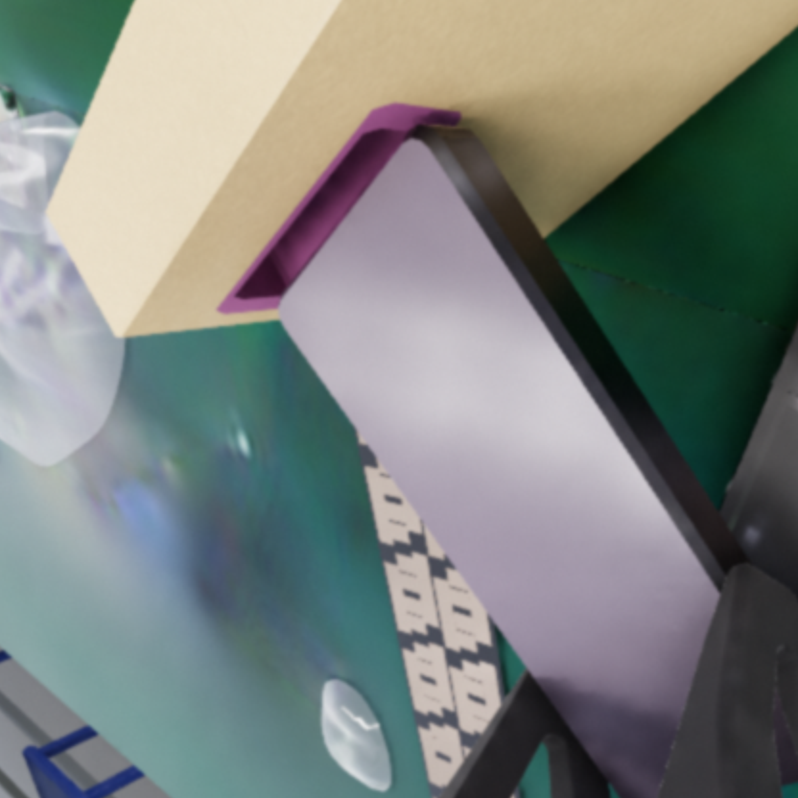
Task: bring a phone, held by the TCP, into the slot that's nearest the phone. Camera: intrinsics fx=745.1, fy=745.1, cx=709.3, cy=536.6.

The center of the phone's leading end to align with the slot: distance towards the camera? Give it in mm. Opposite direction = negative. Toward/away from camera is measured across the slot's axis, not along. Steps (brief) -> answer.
Leading end at (357, 218), slot at (327, 224)
Gap along the axis ≈ 3.6 mm
Pushed straight in, it lands at (347, 198)
Its miss has a component of 17.9 px closer to the camera
Scale that way ≈ 2.72 px/mm
Offset = 17.9 / 2.72 = 6.6 mm
Answer: -6.6
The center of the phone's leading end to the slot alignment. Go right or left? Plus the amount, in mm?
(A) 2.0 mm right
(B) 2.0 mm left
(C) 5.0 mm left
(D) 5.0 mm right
C
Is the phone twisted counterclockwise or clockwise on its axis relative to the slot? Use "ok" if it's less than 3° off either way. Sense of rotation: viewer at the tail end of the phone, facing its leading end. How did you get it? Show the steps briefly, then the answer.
Across its leading end, its midline runs from (292, 299) to (437, 117)
Matched to the slot, that would run from (300, 298) to (429, 117)
So it's rolled about 4° clockwise
Answer: Clockwise
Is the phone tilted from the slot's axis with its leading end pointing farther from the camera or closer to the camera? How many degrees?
0°
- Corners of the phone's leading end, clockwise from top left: (410, 115), (462, 119), (317, 295), (266, 304)
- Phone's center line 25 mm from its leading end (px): (443, 344)
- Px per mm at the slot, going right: 5.9
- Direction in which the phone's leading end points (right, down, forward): [-0.54, -0.83, -0.15]
